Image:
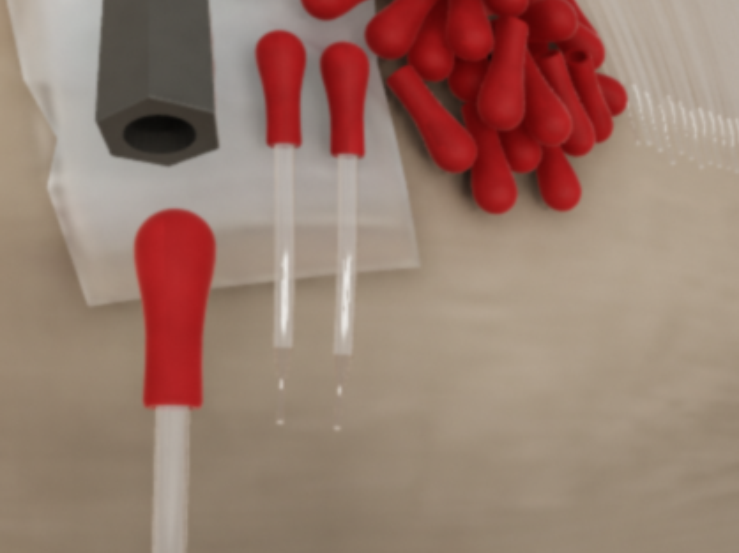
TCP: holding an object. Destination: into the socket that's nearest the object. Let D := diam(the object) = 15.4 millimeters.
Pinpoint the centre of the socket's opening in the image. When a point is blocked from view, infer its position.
(159, 135)
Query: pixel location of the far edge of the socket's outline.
(160, 153)
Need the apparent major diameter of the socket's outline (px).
74 px
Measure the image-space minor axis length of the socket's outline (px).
39 px
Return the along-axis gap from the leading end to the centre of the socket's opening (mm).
24.1 mm
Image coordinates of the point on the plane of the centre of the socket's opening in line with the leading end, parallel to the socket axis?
(174, 111)
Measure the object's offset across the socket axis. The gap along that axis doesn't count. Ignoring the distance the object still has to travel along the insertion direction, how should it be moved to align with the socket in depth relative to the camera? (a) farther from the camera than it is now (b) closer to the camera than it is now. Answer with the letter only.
a
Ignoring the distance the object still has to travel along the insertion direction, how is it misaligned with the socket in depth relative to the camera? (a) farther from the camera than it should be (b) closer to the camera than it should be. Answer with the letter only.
b
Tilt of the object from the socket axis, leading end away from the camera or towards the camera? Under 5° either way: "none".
none
